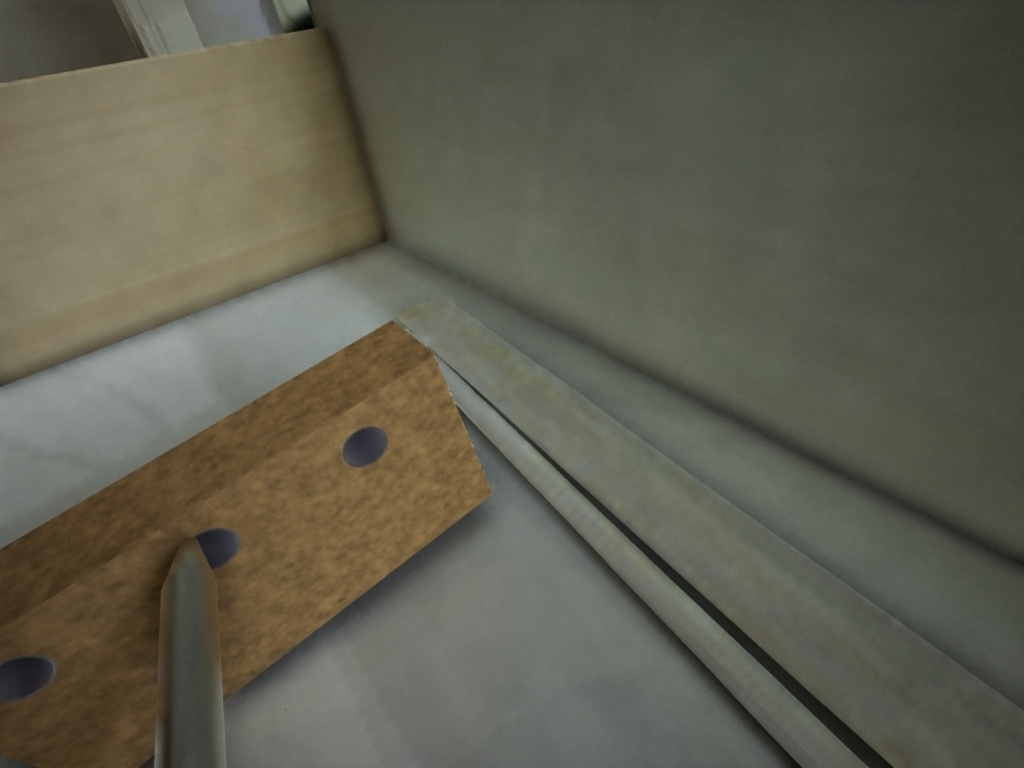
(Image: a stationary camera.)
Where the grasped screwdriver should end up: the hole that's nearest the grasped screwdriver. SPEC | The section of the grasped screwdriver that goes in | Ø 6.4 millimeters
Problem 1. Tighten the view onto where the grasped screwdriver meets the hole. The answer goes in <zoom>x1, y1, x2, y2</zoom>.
<zoom>10, 418, 360, 768</zoom>
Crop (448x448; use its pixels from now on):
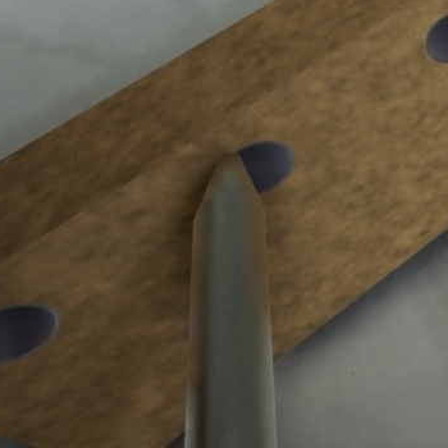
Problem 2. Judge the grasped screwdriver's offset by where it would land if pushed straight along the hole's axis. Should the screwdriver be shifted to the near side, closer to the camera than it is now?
No
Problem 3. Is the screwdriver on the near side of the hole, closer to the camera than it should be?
Yes
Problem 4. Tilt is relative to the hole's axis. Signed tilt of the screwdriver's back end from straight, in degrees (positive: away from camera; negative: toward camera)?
+7°
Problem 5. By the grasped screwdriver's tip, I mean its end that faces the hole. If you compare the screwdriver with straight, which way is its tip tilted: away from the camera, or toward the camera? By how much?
Toward the camera, 7 degrees
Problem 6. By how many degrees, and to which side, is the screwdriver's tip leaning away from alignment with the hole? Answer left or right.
9 degrees, right
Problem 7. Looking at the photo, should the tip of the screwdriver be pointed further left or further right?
It should be pointed further left.
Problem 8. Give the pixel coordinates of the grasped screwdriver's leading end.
(229, 158)
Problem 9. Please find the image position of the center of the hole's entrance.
(257, 169)
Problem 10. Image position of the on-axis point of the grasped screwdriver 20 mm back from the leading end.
(231, 324)
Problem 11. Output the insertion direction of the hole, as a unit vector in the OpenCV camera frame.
[-0.59, -0.42, 0.69]
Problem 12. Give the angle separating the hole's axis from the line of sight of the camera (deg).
42 degrees
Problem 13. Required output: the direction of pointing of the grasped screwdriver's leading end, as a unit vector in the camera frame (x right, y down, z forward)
[-0.44, -0.55, 0.71]
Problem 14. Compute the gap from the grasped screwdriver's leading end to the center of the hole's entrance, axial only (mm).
1.2 mm
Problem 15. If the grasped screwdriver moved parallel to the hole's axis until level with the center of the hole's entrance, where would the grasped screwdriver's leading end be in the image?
(227, 151)
